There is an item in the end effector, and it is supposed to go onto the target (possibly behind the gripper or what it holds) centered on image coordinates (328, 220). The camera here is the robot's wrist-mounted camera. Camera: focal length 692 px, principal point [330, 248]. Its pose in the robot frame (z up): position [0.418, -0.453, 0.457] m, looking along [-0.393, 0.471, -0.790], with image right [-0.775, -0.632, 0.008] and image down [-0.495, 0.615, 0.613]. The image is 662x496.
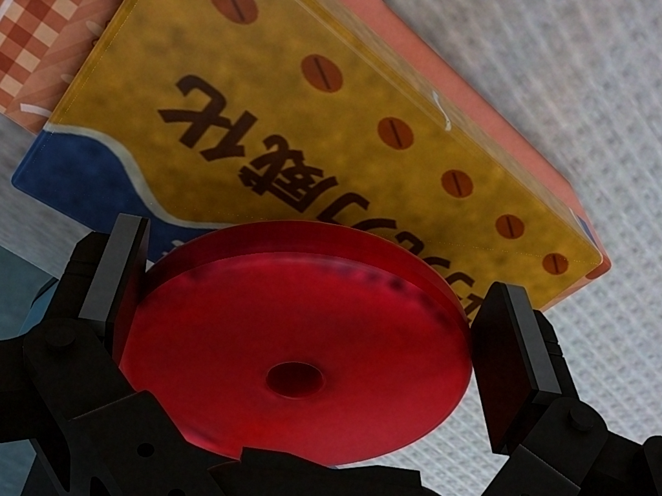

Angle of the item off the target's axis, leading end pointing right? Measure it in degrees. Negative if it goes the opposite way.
+1
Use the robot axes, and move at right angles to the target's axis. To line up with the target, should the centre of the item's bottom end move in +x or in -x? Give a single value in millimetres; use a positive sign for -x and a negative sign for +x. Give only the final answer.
-8.4
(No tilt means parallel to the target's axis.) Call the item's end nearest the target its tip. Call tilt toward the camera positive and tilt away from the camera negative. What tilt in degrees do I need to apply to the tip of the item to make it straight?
-5°
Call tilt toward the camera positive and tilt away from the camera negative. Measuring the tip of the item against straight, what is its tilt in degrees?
+5°
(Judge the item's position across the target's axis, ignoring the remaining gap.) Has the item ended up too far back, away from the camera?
Yes
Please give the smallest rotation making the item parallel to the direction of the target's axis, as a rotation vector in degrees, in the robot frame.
[5, 2, 0]
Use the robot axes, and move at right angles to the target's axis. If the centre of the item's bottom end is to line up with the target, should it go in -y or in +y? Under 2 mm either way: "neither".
-y
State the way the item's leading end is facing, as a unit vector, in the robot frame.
[0.04, -0.08, -1.00]
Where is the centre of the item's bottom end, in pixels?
[297, 342]
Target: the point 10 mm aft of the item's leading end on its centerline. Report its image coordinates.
[295, 371]
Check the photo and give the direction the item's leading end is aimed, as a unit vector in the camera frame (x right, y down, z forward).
[0.01, -0.68, 0.73]
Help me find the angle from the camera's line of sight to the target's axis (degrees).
36°
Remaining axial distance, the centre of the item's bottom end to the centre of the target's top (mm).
24.6 mm
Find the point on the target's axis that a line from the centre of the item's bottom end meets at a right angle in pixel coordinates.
[328, 276]
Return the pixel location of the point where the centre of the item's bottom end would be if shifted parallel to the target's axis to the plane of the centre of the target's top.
[299, 285]
